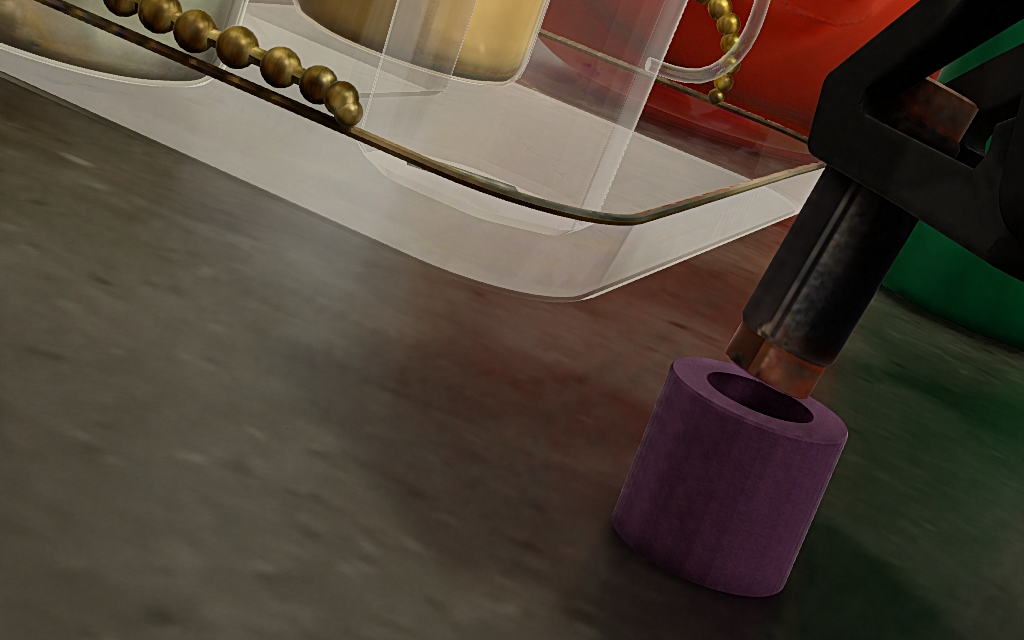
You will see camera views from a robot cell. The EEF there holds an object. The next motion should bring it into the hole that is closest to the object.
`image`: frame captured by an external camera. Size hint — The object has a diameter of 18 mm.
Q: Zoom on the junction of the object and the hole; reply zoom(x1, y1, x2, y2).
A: zoom(434, 0, 1024, 590)
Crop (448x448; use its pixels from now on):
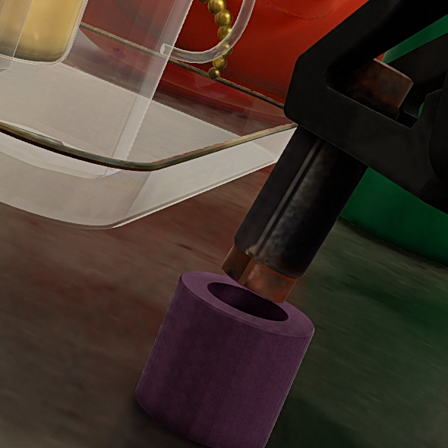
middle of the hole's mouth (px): x=247, y=301
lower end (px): x=251, y=286
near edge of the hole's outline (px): x=243, y=311
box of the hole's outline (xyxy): [206, 282, 288, 321]
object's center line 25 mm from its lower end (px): x=306, y=191
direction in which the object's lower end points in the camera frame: [-0.47, 0.86, 0.20]
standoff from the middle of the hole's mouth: 3.7 mm
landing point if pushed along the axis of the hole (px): x=245, y=300
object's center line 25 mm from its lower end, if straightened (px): x=292, y=185
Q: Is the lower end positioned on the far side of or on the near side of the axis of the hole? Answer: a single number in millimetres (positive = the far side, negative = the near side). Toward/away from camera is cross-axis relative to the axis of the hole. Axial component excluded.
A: 0.2
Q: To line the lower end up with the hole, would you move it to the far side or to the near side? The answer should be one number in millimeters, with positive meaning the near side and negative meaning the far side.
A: 0.2
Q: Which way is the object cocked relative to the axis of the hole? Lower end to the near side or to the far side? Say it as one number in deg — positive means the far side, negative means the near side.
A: -4.9
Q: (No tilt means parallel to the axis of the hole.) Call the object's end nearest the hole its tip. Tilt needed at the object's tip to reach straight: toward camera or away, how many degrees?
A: Away, 4.9°
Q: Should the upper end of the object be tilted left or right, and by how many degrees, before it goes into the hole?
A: Left, 7.8 degrees
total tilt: 9.2°
